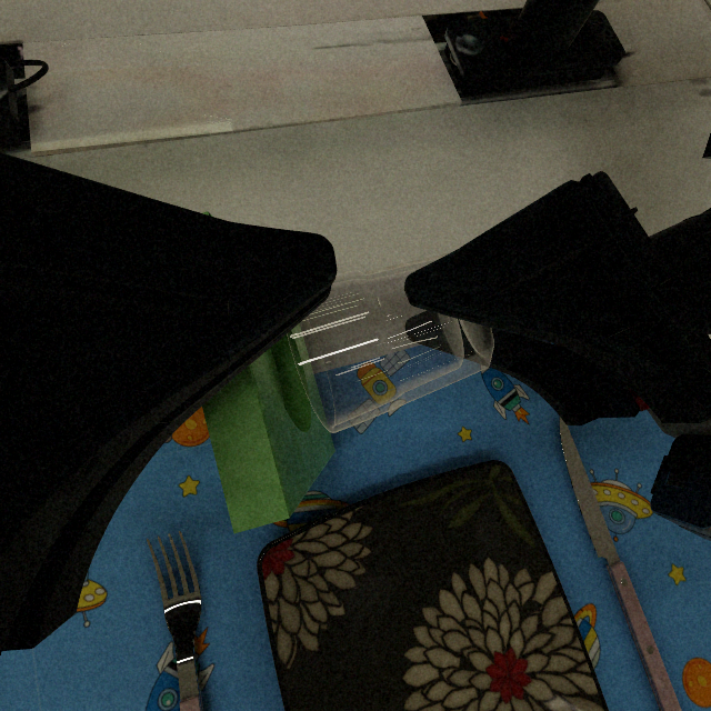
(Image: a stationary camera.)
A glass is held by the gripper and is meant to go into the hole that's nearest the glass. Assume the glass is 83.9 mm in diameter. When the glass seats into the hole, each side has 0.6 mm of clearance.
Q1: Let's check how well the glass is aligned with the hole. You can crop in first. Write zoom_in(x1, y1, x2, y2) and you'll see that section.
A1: zoom_in(230, 280, 500, 550)
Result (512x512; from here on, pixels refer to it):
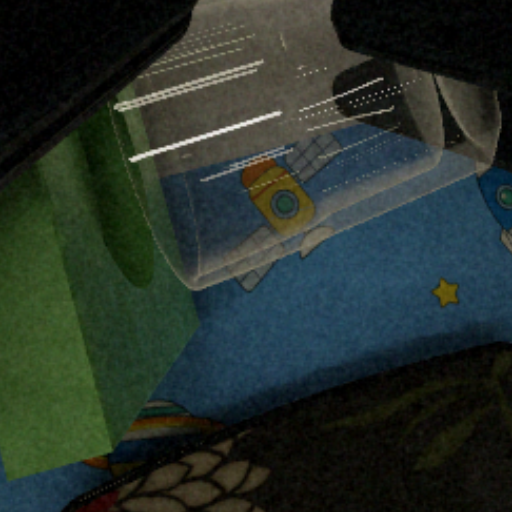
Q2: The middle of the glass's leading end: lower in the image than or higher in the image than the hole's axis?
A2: lower
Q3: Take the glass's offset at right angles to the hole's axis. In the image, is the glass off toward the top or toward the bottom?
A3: Bottom
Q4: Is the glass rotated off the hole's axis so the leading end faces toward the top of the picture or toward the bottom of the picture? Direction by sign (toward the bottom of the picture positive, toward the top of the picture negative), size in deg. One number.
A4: 1
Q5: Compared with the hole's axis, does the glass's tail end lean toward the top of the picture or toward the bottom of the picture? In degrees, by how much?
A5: 1 degree up
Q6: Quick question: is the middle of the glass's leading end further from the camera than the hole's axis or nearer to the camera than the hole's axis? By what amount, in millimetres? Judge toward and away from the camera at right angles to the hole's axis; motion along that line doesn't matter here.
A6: Hard to tell from this view: probably between 7.0 mm nearer and 6.0 mm further. A closer look or another angle would help.
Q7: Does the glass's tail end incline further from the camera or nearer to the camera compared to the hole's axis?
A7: nearer
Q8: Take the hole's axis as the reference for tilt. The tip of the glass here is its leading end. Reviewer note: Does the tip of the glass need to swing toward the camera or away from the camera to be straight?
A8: The tip needs to swing 2° toward the camera.
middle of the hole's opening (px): (107, 148)
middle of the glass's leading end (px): (153, 152)
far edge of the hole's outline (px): (132, 142)
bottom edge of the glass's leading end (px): (198, 287)
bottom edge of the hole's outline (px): (149, 284)
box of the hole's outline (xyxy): [48, 9, 153, 288]
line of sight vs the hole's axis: 78 degrees
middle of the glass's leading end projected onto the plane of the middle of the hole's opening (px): (110, 165)
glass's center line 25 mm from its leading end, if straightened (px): (235, 127)
